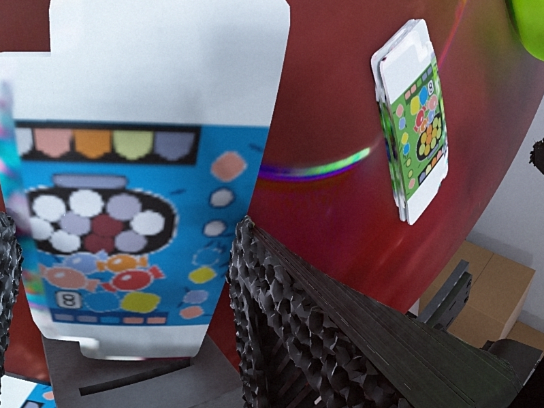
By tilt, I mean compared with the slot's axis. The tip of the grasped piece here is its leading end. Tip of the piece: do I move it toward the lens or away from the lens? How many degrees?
Toward the lens, 16.7°
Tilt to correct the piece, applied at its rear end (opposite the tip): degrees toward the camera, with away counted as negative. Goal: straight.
-16.7°
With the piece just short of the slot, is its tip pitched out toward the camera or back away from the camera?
Back away from the camera
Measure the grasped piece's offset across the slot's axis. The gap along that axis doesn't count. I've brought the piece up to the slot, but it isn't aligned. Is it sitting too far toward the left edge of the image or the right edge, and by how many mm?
The right edge, 1.5 mm
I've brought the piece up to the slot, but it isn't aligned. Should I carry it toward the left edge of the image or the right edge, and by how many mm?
The left edge, 1.5 mm
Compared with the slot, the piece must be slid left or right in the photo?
Left
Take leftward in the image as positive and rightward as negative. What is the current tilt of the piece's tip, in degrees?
5.2°
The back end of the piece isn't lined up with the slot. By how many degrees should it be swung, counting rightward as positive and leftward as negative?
-5.2°
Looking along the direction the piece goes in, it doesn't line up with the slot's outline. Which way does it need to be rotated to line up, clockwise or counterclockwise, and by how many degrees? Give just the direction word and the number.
counterclockwise 18.0
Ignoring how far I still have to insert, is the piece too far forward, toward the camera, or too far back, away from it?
It's too far back.
